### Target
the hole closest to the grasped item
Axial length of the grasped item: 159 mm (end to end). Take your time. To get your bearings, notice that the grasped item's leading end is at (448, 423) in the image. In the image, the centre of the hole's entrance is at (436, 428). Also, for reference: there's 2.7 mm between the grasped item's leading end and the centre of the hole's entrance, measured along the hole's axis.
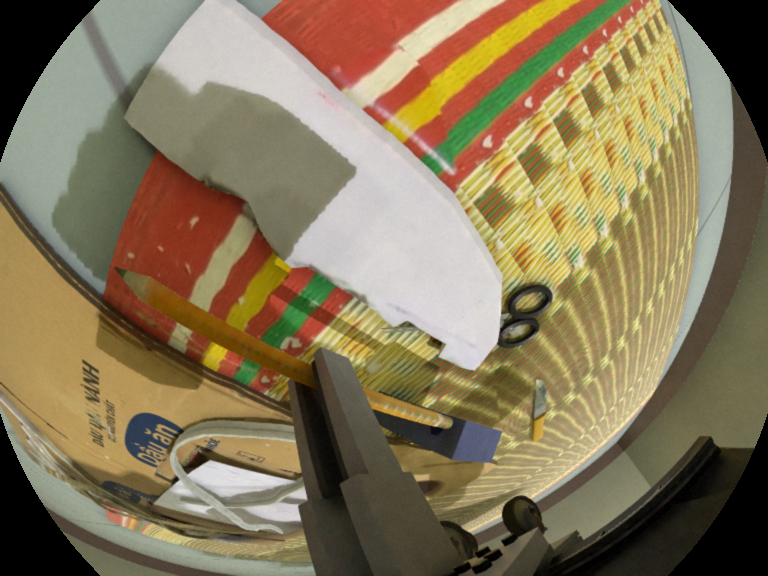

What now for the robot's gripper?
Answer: Shift the grasped item 4.7 mm toward the bottom of the picture and 8.7 mm further from the camera. Then slide it straight in.
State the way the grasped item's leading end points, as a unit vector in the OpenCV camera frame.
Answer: [0.70, 0.49, 0.52]
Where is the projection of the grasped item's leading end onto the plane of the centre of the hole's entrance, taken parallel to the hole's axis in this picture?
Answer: (451, 423)
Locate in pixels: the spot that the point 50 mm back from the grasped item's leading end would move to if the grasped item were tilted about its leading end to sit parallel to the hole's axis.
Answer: (382, 401)
